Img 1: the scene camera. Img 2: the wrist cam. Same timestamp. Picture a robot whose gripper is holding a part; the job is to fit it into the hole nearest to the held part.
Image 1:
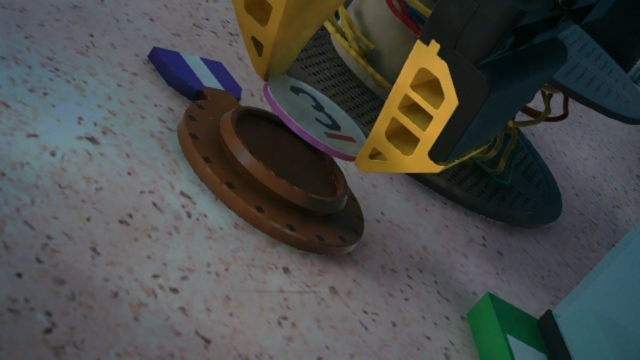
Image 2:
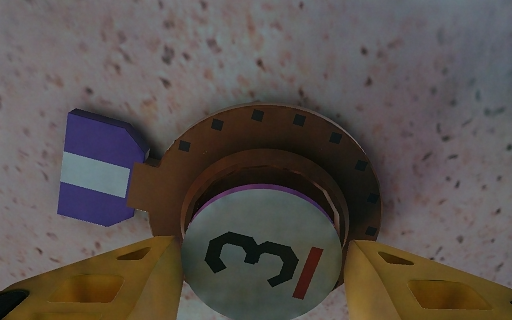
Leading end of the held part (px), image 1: [313, 121]
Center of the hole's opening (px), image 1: [290, 152]
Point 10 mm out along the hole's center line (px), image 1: [307, 129]
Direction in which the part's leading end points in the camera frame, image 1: [-0.57, 0.73, 0.36]
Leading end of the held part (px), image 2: [261, 253]
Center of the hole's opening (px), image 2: [264, 233]
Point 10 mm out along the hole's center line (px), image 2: [264, 254]
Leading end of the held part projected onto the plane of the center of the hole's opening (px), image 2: [261, 227]
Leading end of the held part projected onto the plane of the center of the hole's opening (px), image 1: [291, 150]
